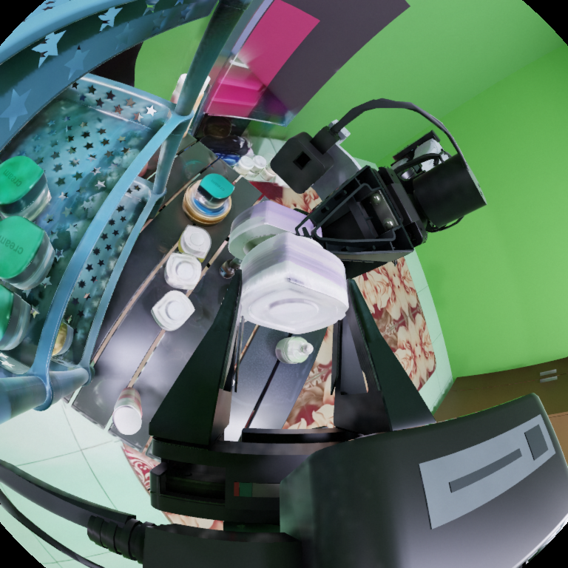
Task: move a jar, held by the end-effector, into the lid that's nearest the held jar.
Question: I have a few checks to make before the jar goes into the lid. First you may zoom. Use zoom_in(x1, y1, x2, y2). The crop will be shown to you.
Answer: zoom_in(200, 160, 400, 360)
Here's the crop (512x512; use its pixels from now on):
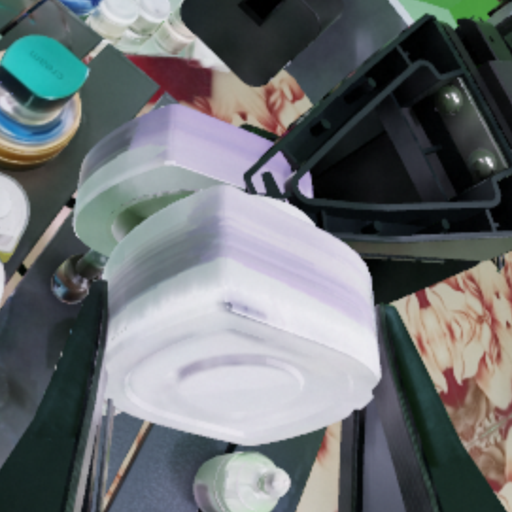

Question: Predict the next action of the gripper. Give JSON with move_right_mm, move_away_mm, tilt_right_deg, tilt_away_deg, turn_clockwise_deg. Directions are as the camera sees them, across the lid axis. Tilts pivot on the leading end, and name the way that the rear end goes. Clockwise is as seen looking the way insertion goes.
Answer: {"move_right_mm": -9.5, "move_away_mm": 8.3, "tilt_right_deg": 0, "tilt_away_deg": 13, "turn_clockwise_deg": 0}
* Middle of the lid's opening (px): (194, 235)
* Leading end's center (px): (237, 249)
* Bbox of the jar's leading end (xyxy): [154, 193, 320, 295]
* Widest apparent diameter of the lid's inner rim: 166 px
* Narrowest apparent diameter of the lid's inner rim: 71 px
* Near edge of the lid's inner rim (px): (192, 194)
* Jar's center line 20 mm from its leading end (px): (239, 331)
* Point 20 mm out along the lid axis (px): (192, 318)
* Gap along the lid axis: 7.2 mm
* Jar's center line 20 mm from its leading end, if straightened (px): (237, 340)
